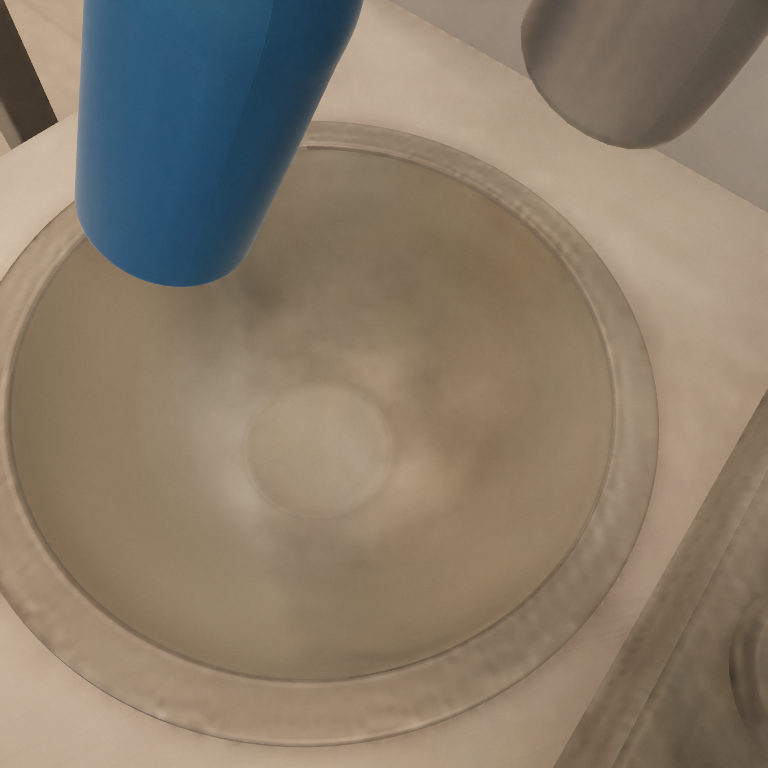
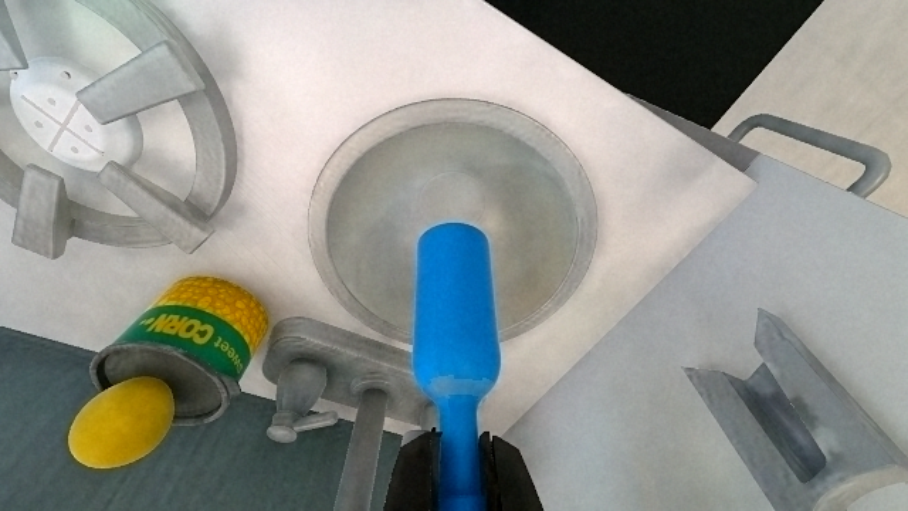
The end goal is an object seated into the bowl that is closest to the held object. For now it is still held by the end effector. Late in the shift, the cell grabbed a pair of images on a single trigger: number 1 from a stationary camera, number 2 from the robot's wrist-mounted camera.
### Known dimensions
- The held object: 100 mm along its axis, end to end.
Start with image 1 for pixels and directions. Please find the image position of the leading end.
(167, 218)

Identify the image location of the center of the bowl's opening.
(323, 354)

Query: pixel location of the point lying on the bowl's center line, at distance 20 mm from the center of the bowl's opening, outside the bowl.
(323, 307)

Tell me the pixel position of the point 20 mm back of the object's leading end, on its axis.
(186, 145)

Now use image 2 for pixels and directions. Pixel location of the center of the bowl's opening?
(453, 251)

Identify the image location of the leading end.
(453, 243)

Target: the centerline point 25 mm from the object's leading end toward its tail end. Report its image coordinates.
(454, 292)

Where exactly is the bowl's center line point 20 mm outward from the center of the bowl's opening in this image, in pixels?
(453, 271)

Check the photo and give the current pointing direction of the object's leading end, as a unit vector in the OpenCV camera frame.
[-0.03, -0.81, 0.58]

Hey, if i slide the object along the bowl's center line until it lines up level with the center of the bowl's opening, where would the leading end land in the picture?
(452, 204)

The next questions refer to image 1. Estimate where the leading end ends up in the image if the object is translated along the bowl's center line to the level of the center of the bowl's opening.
(203, 331)

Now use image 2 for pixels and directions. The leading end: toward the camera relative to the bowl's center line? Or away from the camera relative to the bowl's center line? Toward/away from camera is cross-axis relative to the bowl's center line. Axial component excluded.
toward

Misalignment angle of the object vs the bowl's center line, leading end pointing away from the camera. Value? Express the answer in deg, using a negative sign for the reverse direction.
-21

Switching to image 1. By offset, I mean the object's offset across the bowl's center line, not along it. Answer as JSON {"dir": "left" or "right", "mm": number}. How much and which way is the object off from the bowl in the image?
{"dir": "left", "mm": 27}

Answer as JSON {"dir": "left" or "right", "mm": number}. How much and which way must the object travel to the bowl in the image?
{"dir": "right", "mm": 27}
